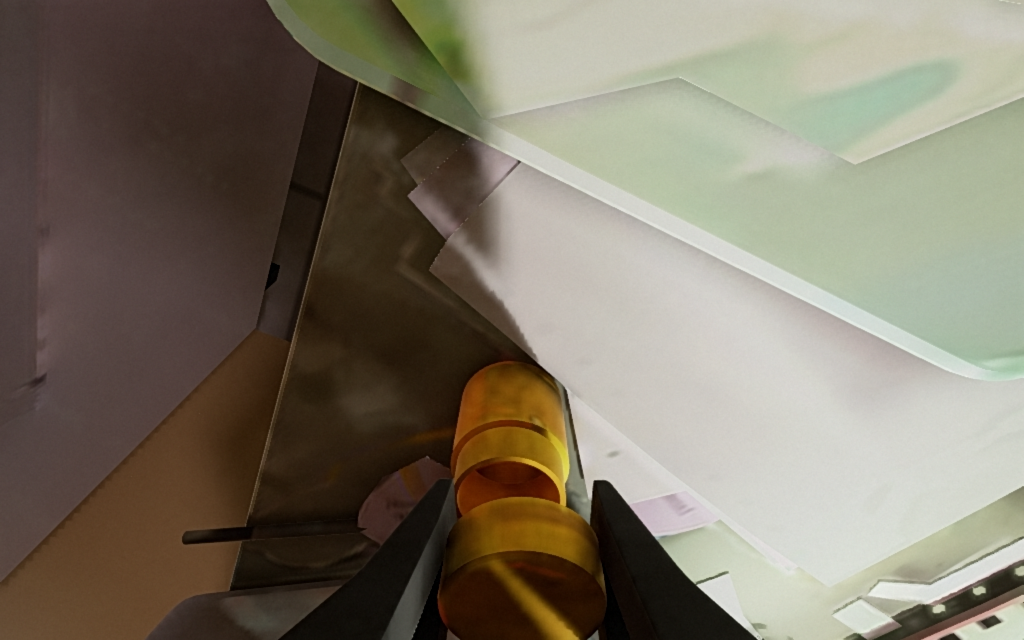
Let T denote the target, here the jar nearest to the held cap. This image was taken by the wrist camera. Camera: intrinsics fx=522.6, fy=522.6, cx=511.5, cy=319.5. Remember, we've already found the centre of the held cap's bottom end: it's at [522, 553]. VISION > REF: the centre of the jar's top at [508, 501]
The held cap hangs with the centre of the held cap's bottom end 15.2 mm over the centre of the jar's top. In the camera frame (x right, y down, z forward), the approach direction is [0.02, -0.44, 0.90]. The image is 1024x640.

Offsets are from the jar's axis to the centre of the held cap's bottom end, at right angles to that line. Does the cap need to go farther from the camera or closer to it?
Farther from the camera, by 2.4 mm.

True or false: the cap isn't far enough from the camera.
True

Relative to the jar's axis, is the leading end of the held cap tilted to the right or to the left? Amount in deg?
0°

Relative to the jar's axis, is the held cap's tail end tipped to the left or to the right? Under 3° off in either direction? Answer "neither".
neither
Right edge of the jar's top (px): [566, 502]
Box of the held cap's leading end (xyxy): [445, 496, 599, 602]
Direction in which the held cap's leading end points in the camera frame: [0.03, -0.45, 0.89]
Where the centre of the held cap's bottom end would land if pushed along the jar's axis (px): [522, 492]
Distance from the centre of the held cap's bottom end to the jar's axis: 3.8 mm
